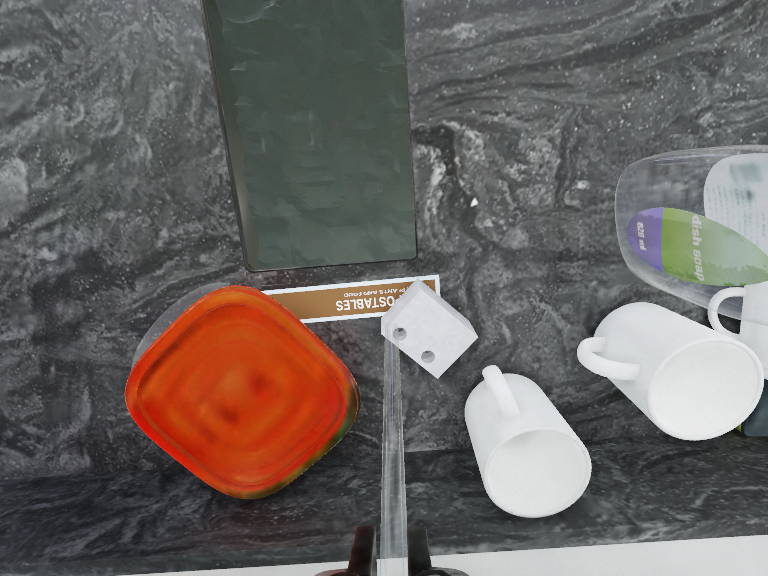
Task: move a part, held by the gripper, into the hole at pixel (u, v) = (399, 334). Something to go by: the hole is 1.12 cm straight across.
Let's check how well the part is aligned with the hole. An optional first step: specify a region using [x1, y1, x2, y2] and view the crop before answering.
[340, 260, 440, 360]
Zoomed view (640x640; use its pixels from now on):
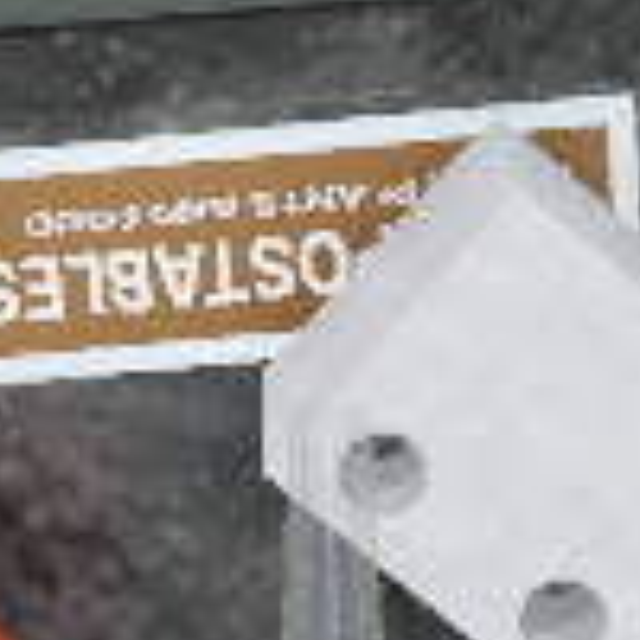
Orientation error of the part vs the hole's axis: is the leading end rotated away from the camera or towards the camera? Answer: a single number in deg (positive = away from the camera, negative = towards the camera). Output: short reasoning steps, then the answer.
If it were straight, the part would be seen about 20° from end-on
It's seen about 25° from end-on
Its back end leans 25 - 20 = 5° away from the camera, so its leading end points towards the camera
Answer: -5
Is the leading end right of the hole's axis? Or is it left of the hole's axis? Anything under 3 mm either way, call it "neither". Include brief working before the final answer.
Leading end at [330, 422], hole at [382, 474]
Gap along the axis ≈ 4.3 mm
Pushed straight in, it lands at [329, 410]
Its miss has a component of 48.1 px left
Scale that way ≈ 8.16 px/mm
Offset = 48.1 / 8.16 = 5.9 mm
Answer: left
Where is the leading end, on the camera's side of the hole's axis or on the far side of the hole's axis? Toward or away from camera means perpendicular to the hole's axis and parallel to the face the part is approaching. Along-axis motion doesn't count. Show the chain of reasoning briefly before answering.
Leading end at [330, 422], hole at [382, 474]
Gap along the axis ≈ 4.3 mm
Pushed straight in, it lands at [329, 410]
Its miss has a component of 67.4 px towards the camera
Scale that way ≈ 7.66 px/mm
Offset = 67.4 / 7.66 = 8.8 mm
Answer: camera's side
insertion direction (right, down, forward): [0.00, -0.26, 0.96]
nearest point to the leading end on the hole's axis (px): [383, 487]
